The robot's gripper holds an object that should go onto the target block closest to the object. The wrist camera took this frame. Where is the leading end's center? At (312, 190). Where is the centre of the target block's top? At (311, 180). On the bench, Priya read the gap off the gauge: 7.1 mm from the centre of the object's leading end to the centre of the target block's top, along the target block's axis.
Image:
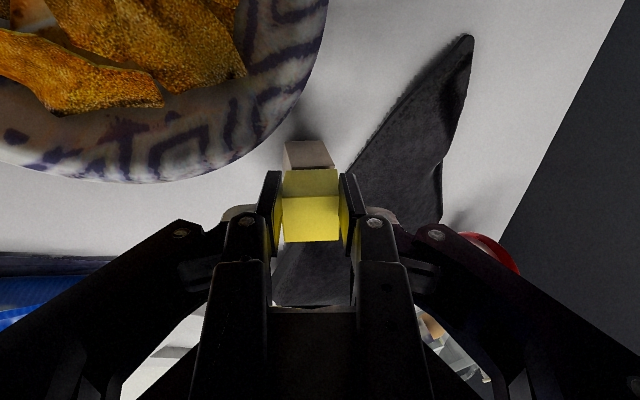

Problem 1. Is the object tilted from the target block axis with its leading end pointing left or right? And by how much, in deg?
right, 11°
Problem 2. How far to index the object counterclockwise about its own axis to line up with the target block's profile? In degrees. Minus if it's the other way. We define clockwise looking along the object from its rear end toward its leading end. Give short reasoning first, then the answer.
Across its leading end, its midline runs from (287, 191) to (336, 190)
Matched to the target block, that would run from (286, 188) to (336, 193)
So it's rolled about 8° counterclockwise
So: -8
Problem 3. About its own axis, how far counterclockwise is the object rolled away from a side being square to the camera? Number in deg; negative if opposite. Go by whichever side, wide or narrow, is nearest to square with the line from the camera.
1
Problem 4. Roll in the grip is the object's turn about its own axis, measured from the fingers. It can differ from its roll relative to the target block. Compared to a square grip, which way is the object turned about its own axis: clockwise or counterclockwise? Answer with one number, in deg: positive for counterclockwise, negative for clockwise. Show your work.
Across its leading end, its midline runs from (287, 191) to (336, 190)
Square in the fingers, that would run from (286, 190) to (336, 191)
So it's rolled about 2° counterclockwise
So: 2
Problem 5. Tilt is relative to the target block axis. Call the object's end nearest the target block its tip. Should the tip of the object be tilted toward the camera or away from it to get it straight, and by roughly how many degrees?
Toward the camera, 15°
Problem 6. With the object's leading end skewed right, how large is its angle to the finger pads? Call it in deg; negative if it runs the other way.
0
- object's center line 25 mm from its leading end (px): (312, 216)
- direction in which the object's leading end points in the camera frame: [-0.04, -0.55, 0.83]
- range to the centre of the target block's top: 15.9 cm
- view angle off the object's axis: 32°
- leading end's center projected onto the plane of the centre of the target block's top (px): (308, 183)
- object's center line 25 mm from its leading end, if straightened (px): (324, 221)
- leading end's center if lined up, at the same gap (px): (315, 188)
